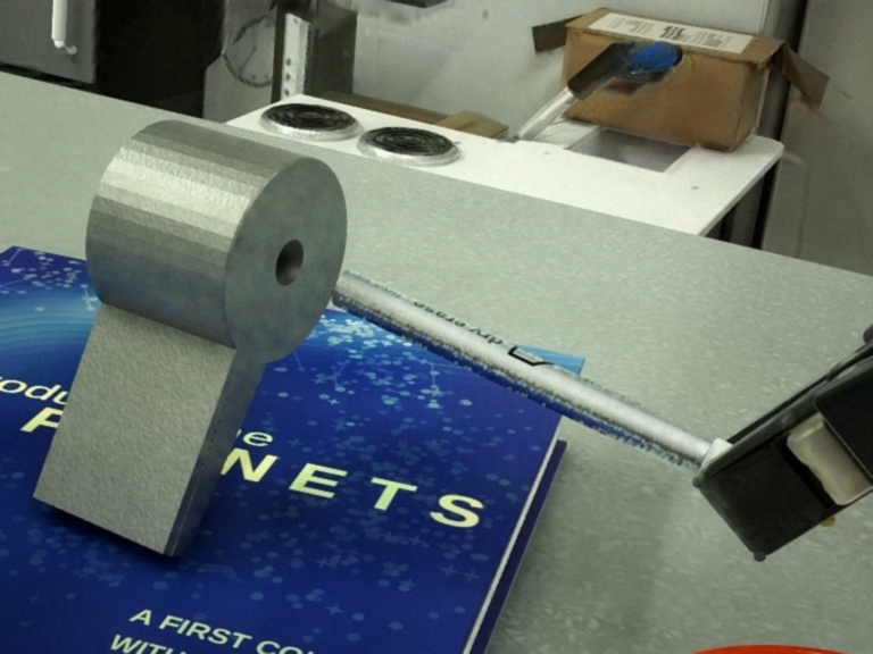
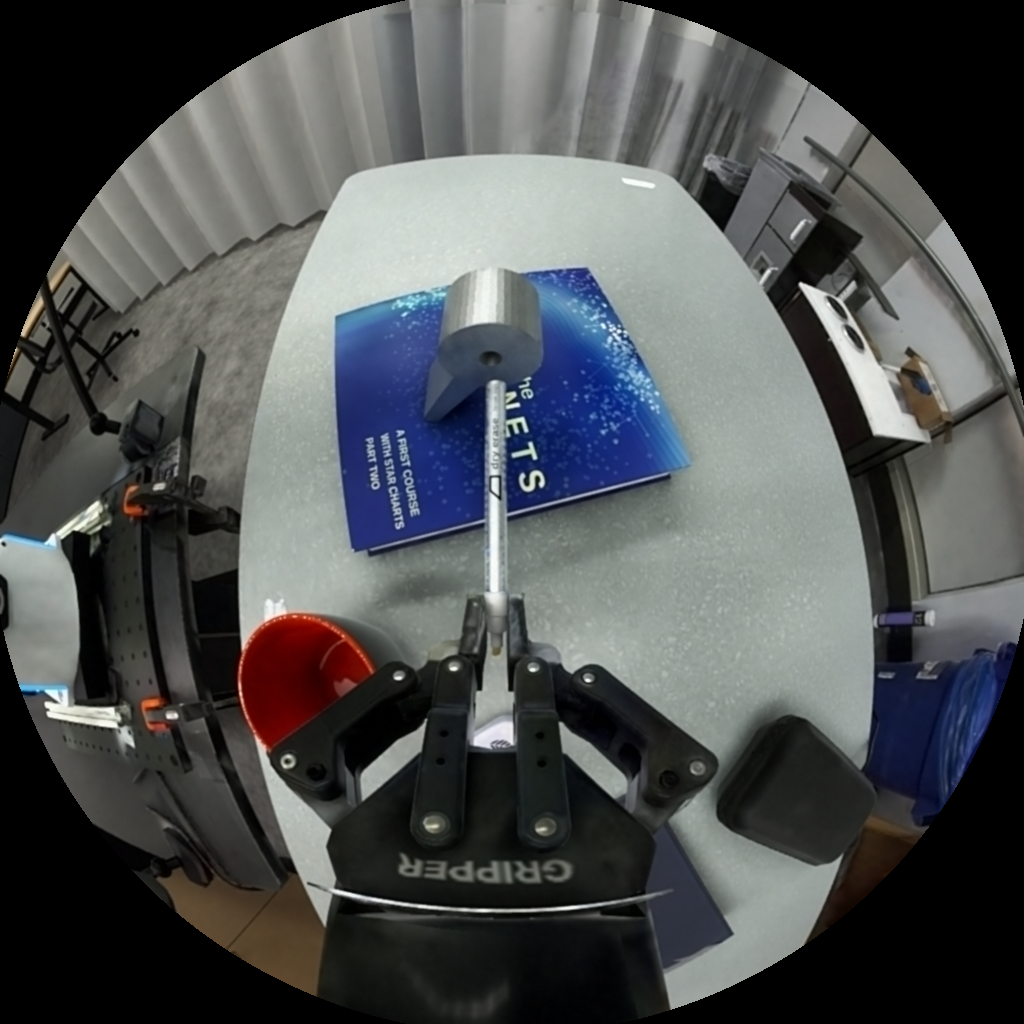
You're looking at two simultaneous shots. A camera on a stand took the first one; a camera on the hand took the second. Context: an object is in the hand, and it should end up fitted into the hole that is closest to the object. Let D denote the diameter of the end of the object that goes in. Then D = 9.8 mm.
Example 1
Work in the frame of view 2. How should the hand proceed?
Swing the object's rear end 7.8° towards the camera, pivoting on its leading end. Shift the object 3.1 mm left and 3.3 mm towards the camera. Then guide it straight in.
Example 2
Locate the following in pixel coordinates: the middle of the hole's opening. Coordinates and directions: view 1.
[289, 262]
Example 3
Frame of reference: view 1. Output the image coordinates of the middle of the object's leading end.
[341, 286]
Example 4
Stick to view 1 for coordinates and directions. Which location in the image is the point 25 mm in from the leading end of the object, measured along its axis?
[428, 327]
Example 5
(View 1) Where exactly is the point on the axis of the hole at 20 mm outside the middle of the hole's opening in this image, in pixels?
[358, 284]
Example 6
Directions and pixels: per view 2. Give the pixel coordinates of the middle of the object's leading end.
[496, 384]
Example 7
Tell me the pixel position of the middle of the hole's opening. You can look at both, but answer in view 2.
[490, 358]
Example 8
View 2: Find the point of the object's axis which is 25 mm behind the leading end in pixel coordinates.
[495, 431]
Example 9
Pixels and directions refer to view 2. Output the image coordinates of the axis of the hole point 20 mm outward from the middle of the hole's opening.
[489, 391]
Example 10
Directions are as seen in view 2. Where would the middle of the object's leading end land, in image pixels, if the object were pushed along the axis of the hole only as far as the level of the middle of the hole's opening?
[496, 362]
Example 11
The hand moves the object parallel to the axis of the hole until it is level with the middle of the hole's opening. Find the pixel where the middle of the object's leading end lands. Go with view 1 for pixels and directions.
[295, 272]
